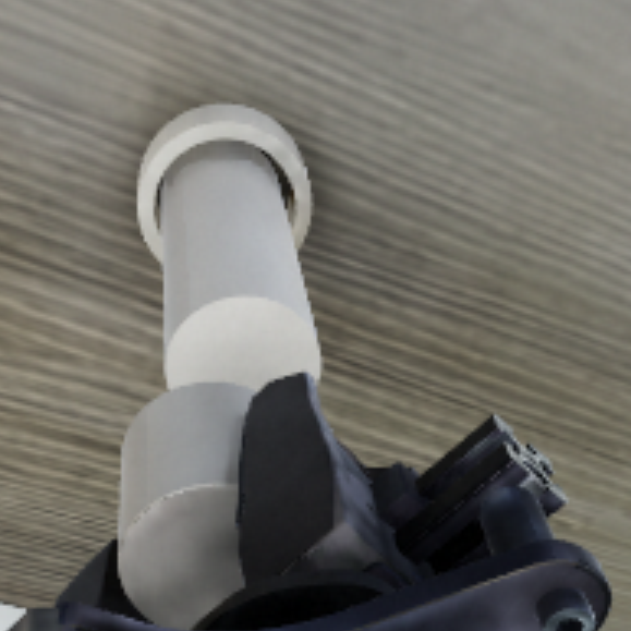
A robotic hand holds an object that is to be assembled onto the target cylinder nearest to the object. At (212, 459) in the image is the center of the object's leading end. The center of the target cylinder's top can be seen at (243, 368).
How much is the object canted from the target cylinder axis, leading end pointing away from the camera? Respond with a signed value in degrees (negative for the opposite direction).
0
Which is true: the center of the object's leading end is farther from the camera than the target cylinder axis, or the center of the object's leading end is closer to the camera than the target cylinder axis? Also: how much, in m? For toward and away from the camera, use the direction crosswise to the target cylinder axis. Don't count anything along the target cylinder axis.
Closer, 0.0008 m
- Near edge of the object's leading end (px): (203, 380)
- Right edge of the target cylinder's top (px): (321, 361)
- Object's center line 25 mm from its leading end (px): (220, 551)
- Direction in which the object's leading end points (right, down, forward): [-0.10, -0.58, 0.81]
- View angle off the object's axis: 33°
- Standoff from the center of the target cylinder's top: 0.0309 m
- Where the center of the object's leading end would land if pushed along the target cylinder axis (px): (206, 367)
